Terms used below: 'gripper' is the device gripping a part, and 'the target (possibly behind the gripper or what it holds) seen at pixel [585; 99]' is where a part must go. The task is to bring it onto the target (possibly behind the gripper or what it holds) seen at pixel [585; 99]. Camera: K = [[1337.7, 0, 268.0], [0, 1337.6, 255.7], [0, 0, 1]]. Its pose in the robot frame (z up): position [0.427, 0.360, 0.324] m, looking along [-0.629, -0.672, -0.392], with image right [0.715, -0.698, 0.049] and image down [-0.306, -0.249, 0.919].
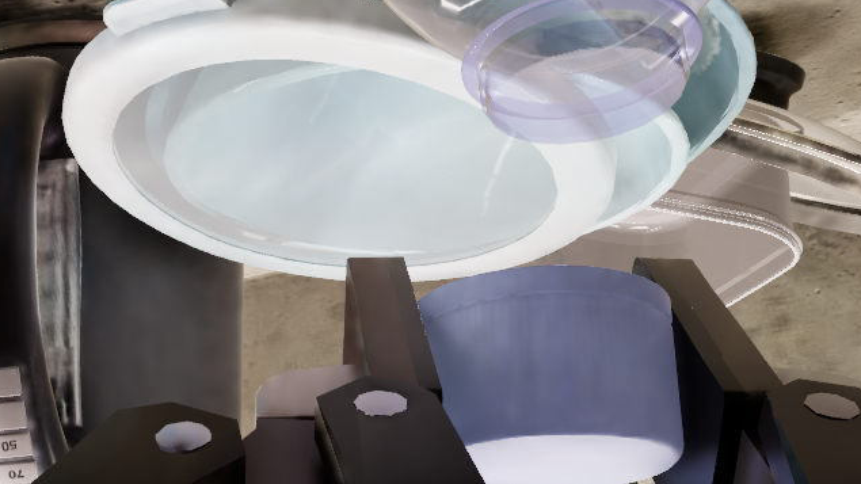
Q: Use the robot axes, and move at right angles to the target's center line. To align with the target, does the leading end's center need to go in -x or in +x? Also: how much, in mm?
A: +x, 6 mm
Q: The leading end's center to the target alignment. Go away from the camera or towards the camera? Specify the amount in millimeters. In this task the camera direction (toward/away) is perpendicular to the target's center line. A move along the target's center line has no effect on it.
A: Away, 5 mm
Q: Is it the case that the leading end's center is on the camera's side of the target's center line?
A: Yes
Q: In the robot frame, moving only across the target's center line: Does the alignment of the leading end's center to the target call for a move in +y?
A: No
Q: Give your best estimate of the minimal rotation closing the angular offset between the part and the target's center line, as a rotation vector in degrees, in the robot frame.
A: [1, 3, 0]
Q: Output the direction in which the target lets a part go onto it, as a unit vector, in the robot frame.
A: [0.00, 0.00, -1.00]
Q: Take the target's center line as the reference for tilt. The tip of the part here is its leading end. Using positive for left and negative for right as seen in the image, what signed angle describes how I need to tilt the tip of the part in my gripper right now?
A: 3°
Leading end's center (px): [537, 311]
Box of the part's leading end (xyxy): [409, 263, 670, 351]
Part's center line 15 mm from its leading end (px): [547, 436]
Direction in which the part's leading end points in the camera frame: [0.00, -0.93, 0.38]
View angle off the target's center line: 62 degrees
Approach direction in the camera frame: [-0.05, -0.92, 0.39]
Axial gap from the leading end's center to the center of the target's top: 30 mm
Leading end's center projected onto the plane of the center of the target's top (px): [507, 91]
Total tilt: 3 degrees
